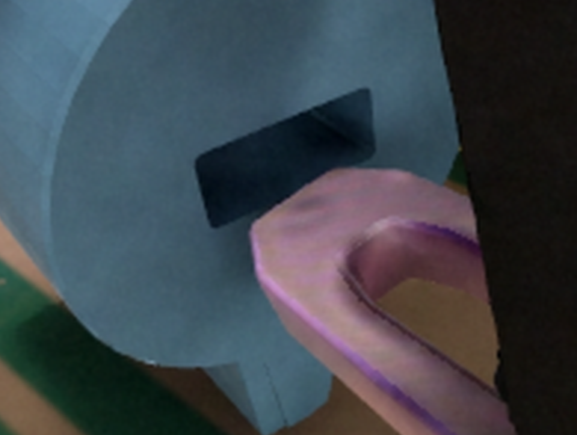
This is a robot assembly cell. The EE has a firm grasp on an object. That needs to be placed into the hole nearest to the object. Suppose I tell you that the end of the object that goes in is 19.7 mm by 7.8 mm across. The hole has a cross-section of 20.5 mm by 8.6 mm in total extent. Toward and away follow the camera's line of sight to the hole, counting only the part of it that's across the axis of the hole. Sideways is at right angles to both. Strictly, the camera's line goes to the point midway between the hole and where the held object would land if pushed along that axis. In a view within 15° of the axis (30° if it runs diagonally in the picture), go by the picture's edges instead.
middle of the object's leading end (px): (302, 222)
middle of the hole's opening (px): (291, 156)
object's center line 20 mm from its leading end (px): (463, 323)
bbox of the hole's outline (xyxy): [193, 89, 375, 224]
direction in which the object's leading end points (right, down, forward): [-0.59, -0.40, 0.70]
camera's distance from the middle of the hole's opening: 8.3 cm
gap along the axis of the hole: 3.7 mm
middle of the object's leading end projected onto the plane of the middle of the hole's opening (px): (278, 203)

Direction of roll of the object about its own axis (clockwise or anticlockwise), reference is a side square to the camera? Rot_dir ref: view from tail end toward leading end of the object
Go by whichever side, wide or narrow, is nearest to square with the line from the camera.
clockwise

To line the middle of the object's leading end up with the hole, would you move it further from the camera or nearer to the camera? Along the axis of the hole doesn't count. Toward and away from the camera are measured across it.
nearer

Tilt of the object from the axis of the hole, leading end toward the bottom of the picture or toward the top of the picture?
down

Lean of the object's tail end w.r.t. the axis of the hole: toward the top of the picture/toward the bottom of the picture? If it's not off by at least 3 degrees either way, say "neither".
up

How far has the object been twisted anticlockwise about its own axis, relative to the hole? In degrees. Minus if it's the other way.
+11

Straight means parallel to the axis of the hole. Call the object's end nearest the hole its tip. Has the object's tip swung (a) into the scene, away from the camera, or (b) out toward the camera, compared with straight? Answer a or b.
a

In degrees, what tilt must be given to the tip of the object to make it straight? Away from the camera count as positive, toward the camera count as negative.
-4°
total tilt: 6 degrees
